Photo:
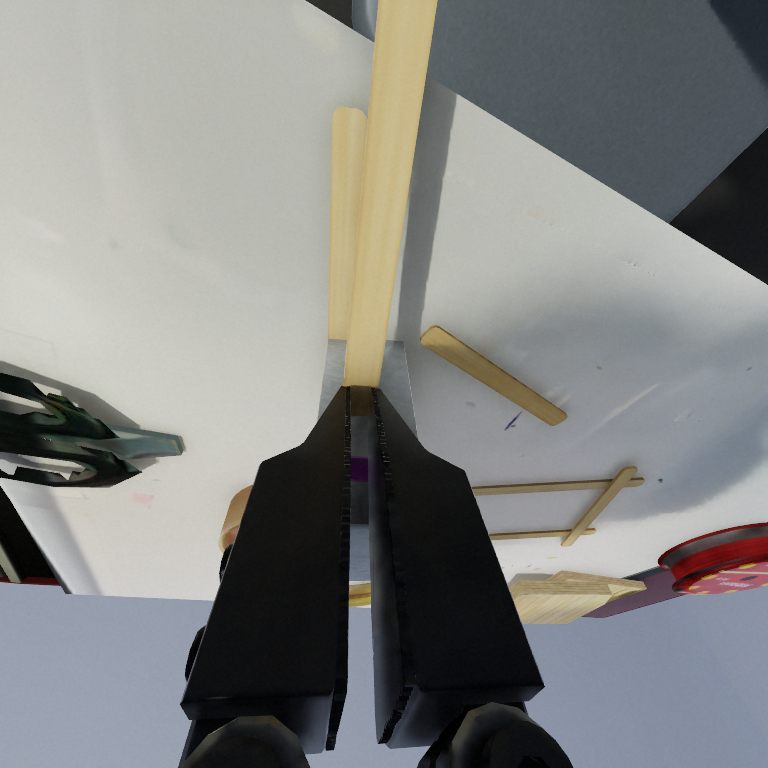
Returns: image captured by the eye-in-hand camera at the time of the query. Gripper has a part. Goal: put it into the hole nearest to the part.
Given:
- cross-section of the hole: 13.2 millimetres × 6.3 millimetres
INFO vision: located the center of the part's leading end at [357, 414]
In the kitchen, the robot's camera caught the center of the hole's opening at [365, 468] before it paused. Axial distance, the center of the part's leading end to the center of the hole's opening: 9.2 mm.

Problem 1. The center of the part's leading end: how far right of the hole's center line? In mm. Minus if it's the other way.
-4.0
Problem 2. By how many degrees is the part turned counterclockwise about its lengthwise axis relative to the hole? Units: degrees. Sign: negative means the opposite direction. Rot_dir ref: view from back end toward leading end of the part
7
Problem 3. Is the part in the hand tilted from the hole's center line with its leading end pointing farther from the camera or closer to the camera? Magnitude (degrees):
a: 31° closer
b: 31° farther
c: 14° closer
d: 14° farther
c
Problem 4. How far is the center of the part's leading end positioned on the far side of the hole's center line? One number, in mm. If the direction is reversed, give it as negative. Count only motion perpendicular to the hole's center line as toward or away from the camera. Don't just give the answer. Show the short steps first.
Leading end at [357, 414], hole at [365, 468]
Gap along the axis ≈ 9.2 mm
Pushed straight in, it lands at [354, 436]
Its miss has a component of 30.4 px farther from the camera
Scale that way ≈ 3.12 px/mm
Offset = 30.4 / 3.12 = 9.7 mm
=> 9.7
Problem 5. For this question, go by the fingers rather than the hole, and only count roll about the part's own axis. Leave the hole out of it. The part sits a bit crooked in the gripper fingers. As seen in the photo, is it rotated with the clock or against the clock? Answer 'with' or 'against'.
against
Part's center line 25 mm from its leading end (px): [368, 321]
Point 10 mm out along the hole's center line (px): [369, 445]
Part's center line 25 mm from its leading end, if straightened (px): [367, 333]
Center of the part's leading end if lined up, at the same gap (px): [368, 447]
